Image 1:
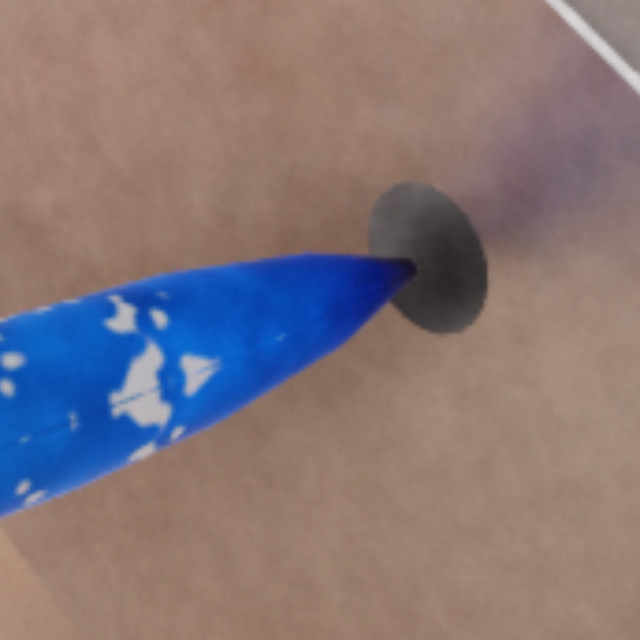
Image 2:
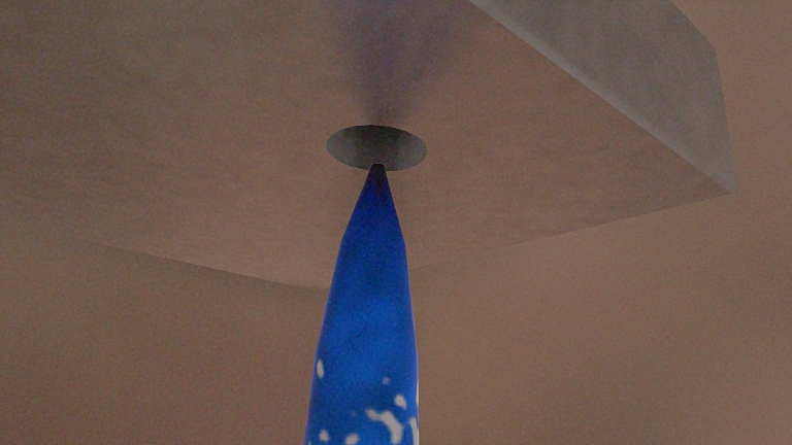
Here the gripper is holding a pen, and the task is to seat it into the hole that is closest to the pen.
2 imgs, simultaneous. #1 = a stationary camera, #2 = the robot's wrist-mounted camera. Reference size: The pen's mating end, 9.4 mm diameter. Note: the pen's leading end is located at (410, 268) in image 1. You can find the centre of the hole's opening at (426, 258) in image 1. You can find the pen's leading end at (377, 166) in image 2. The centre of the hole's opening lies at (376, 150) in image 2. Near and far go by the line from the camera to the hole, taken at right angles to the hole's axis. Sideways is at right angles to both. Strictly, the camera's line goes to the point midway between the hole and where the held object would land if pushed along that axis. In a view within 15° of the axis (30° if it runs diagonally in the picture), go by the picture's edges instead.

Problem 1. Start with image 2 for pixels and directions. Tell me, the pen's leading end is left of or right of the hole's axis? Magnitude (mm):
right, 0.2 mm

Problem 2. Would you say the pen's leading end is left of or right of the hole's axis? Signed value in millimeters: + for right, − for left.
0.2

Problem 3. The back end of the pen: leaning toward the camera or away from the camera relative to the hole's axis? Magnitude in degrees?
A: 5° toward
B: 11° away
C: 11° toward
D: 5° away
A

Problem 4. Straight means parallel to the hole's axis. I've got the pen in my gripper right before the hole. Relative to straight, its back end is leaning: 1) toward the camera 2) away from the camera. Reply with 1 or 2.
1

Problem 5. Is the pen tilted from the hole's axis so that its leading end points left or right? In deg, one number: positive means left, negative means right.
0
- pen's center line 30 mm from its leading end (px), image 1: (89, 384)
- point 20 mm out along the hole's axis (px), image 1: (230, 352)
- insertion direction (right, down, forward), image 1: [0.67, -0.26, 0.70]
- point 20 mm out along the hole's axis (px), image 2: (364, 318)
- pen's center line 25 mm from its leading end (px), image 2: (364, 385)
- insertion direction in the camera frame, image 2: [0.05, -0.94, 0.33]
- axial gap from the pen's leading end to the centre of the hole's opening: 2.1 mm
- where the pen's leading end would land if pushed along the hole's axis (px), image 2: (378, 150)
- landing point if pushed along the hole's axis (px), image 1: (428, 259)
